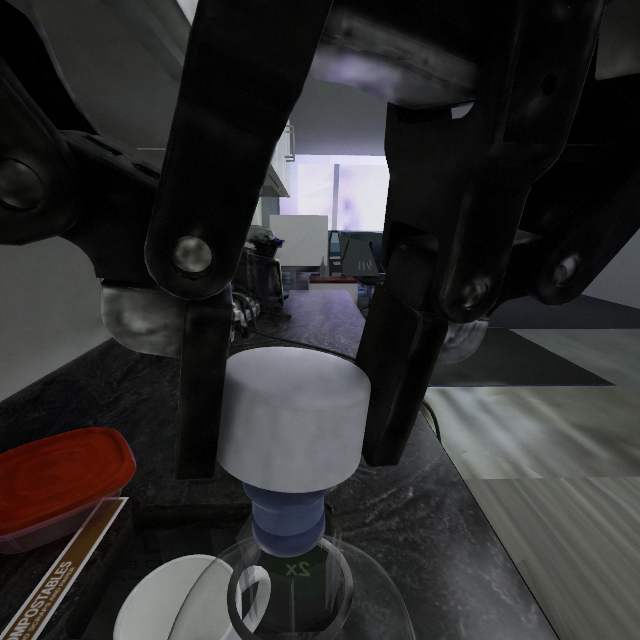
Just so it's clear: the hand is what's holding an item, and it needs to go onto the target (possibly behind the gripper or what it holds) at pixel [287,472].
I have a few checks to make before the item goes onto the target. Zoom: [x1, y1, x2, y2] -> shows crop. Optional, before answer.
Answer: [170, 310, 420, 560]
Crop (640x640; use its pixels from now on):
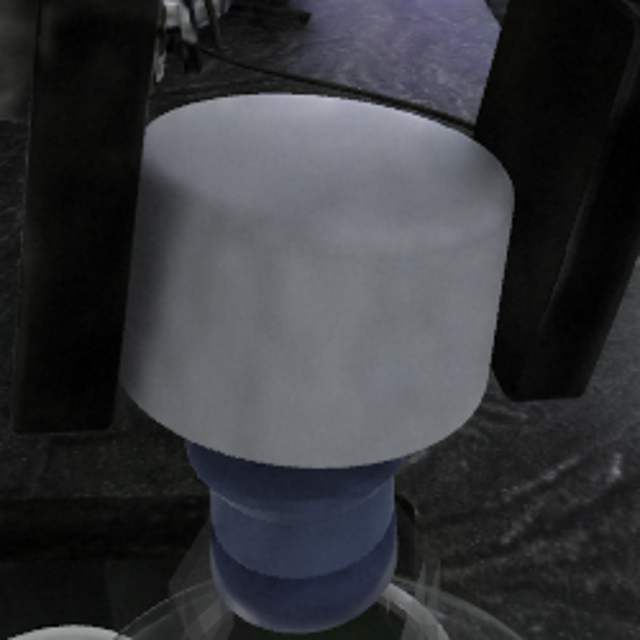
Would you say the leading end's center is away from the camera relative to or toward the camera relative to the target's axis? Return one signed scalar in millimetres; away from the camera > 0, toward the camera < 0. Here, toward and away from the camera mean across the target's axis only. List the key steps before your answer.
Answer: Leading end at [302, 342], target at [301, 415]
Gap along the axis ≈ 9.0 mm
Pushed straight on, it lands at [304, 432]
Its miss has a component of 17.5 px toward the camera
Scale that way ≈ 7.51 px/mm
Offset = 17.5 / 7.51 = 2.3 mm
Final answer: -2.3
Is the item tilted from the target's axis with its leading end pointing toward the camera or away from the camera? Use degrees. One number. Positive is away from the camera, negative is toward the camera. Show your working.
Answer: If it were straight, the item would be seen about 56° from end-on
It's seen about 59° from end-on
Its back end leans 59 - 56 = 3° away from the camera, so its leading end points toward the camera
Final answer: -3
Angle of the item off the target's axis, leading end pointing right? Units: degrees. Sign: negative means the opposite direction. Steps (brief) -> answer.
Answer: Leading end at [302, 342]
10 mm back along its center line: [316, 235]
If it were straight, that would be at [301, 237]
The difference has a component of 15.0 px right
At about 12.02 px/mm, that's 15.0 / 12.02 = 1.2 mm
Its back end leans asin(1.2 / 10) = 7° that way, so its leading end points left
Final answer: -7
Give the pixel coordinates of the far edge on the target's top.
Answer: [300, 346]
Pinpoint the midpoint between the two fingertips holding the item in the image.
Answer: [287, 342]
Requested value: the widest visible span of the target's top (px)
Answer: 231
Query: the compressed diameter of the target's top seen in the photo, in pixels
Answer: 153
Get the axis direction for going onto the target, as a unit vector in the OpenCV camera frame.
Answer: [-0.01, 0.97, 0.26]
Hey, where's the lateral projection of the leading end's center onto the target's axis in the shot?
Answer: [300, 327]
